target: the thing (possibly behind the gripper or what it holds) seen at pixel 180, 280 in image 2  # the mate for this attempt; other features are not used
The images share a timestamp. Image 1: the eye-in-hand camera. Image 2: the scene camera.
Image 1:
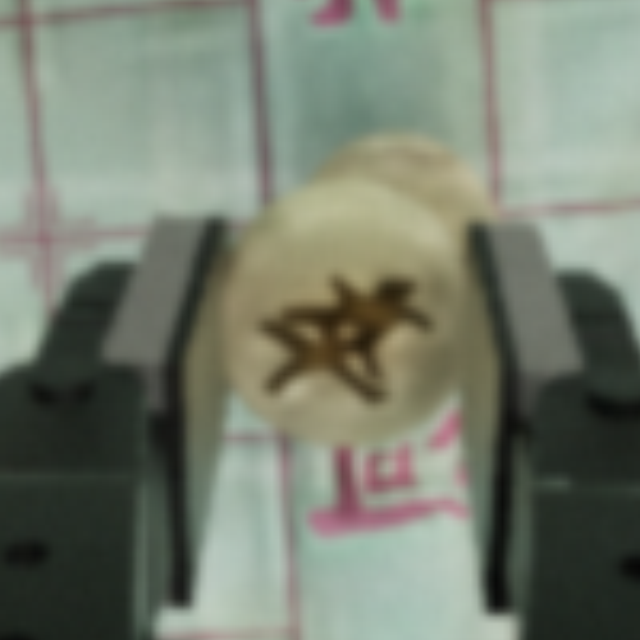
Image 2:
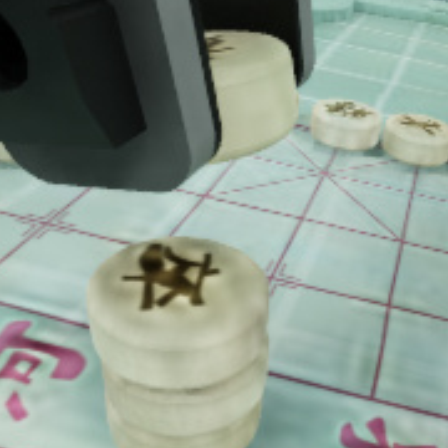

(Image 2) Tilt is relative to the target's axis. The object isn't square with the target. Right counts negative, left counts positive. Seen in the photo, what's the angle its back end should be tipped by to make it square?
-10°

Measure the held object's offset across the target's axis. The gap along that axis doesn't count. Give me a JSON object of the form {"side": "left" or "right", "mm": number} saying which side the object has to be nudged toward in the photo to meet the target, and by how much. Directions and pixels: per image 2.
{"side": "left", "mm": 3.1}

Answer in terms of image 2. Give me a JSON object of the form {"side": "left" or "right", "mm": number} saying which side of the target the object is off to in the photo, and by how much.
{"side": "right", "mm": 3.1}

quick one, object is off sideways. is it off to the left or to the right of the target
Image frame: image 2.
to the right

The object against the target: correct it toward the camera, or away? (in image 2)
toward the camera

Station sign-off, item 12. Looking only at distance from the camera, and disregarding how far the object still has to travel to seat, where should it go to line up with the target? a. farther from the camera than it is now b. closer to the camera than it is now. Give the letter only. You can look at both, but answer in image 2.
b

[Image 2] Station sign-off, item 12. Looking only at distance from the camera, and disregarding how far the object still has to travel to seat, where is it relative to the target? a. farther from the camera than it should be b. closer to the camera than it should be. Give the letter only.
a

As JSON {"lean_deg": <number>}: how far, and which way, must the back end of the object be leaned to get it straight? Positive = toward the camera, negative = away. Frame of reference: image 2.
{"lean_deg": 5}
